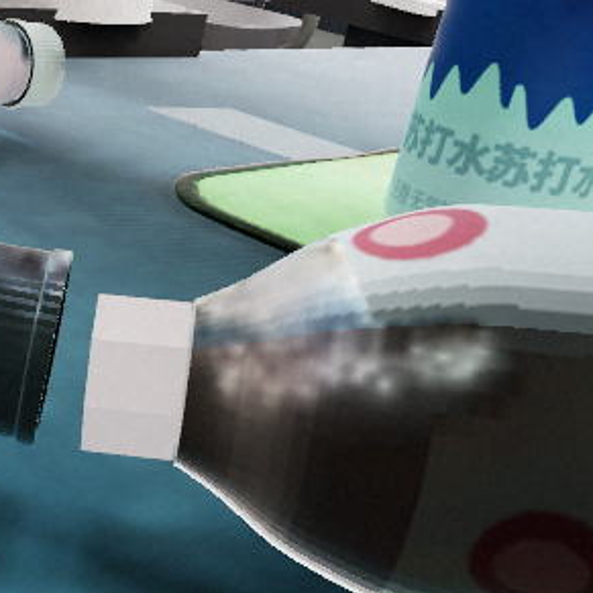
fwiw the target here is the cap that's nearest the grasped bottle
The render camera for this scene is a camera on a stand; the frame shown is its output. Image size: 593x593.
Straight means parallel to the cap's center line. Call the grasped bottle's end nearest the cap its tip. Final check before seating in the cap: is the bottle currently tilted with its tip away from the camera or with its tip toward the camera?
It is tilted with its tip 3° away from the camera.
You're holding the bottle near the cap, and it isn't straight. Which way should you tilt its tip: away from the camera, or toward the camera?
toward
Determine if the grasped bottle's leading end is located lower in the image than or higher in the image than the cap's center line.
Lower
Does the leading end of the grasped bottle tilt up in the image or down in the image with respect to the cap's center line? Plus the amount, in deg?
5° down
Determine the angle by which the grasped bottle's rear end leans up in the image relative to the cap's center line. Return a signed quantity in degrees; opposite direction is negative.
5
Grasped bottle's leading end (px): [90, 372]
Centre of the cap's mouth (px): [53, 350]
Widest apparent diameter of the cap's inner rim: 175 px
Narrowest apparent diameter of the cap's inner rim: 5 px
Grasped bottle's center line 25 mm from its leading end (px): [238, 388]
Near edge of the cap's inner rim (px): [51, 349]
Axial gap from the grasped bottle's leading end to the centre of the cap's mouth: 7 mm
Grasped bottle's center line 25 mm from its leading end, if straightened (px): [236, 400]
